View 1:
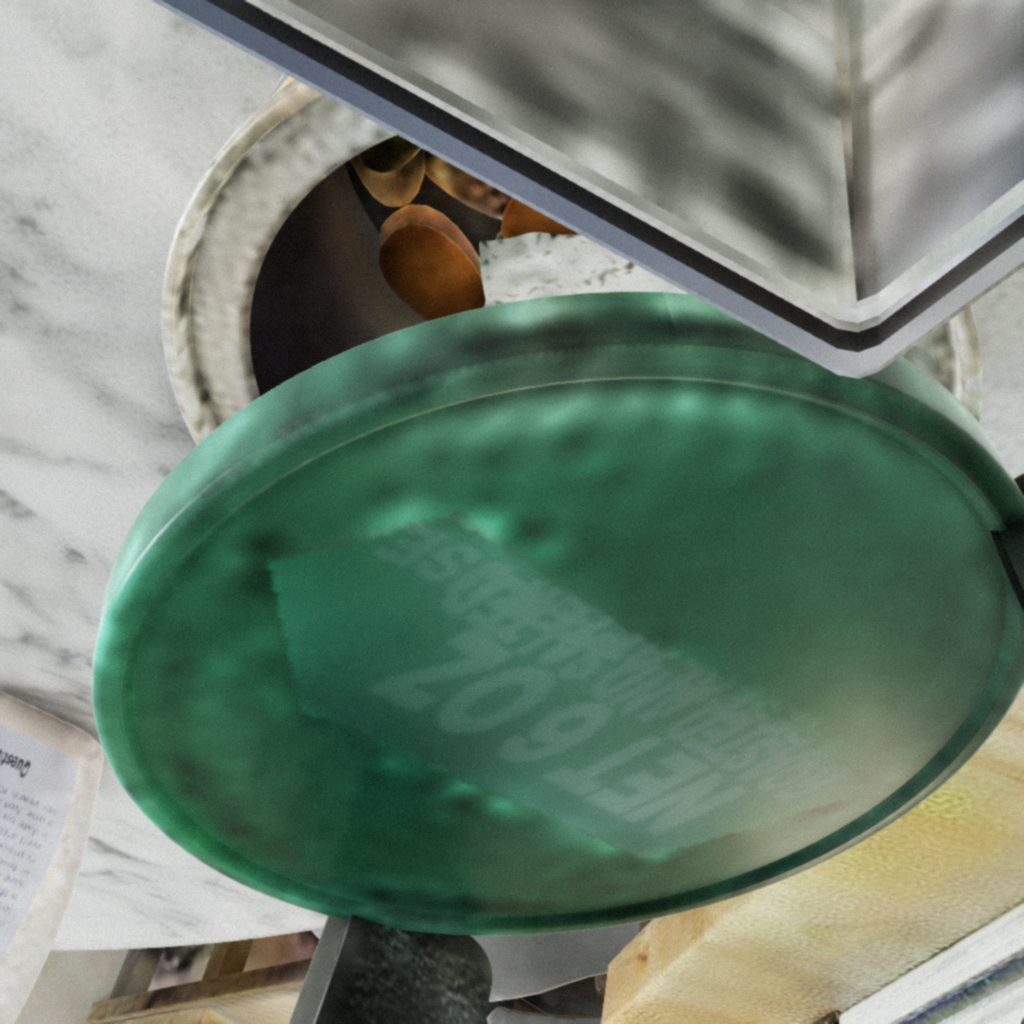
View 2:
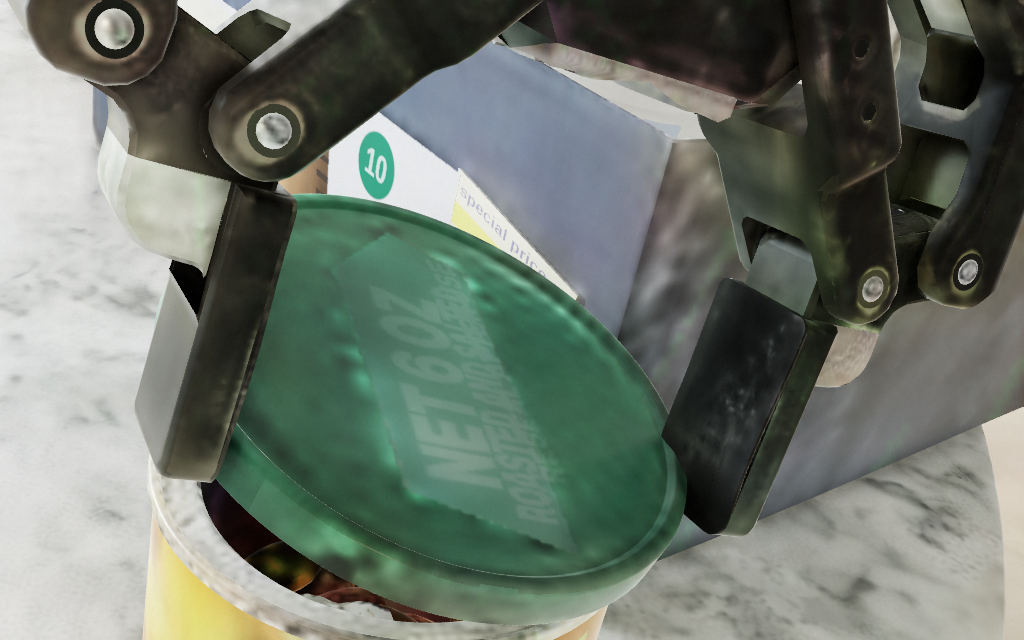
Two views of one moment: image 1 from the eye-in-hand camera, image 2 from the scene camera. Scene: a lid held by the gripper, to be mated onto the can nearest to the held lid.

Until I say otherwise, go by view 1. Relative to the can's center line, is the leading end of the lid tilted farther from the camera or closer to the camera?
farther

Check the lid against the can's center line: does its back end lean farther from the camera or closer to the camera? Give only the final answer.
closer
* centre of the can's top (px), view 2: (401, 469)

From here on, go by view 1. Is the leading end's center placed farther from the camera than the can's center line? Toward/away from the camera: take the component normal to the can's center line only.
yes

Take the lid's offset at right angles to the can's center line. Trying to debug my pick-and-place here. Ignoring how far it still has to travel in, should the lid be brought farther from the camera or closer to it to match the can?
Closer
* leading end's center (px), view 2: (428, 398)
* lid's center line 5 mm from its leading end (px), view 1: (577, 707)
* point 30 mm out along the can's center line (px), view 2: (431, 324)
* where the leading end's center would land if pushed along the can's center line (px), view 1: (599, 497)
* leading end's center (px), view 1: (570, 665)
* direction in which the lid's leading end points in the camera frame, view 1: [-0.10, -0.71, 0.70]
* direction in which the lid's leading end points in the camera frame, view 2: [-0.45, 0.74, 0.50]
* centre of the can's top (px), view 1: (549, 427)

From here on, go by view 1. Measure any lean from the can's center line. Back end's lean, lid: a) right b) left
a

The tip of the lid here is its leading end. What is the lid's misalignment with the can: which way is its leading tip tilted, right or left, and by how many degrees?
Left, 15 degrees
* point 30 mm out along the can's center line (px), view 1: (498, 654)
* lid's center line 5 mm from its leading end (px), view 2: (442, 375)
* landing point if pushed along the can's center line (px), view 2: (404, 511)
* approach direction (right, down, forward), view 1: [0.17, -0.72, 0.67]

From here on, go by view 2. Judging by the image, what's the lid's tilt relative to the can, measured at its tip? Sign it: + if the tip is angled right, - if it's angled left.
-15°

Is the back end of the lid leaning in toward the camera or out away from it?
toward

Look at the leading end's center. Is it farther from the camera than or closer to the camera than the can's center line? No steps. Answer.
closer

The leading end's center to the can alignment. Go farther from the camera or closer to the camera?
farther
